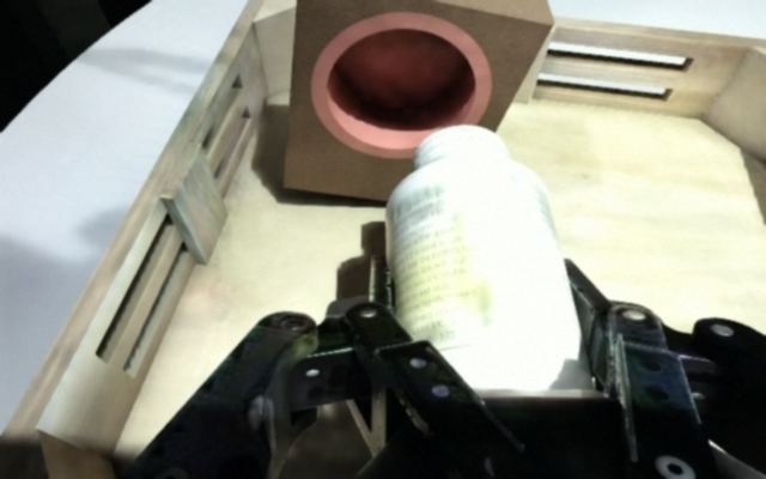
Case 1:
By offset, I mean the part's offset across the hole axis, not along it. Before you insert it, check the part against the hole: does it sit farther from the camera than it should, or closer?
Farther

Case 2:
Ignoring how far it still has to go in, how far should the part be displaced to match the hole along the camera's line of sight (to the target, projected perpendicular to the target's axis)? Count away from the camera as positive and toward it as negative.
-13.8 mm

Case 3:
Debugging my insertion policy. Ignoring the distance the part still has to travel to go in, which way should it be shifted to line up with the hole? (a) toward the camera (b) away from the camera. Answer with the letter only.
a

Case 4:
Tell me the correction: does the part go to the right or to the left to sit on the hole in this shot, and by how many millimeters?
To the left, 20.2 millimeters

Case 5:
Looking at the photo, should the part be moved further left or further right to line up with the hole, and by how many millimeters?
Further left, 20.2 mm

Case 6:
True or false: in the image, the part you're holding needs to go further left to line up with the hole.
True
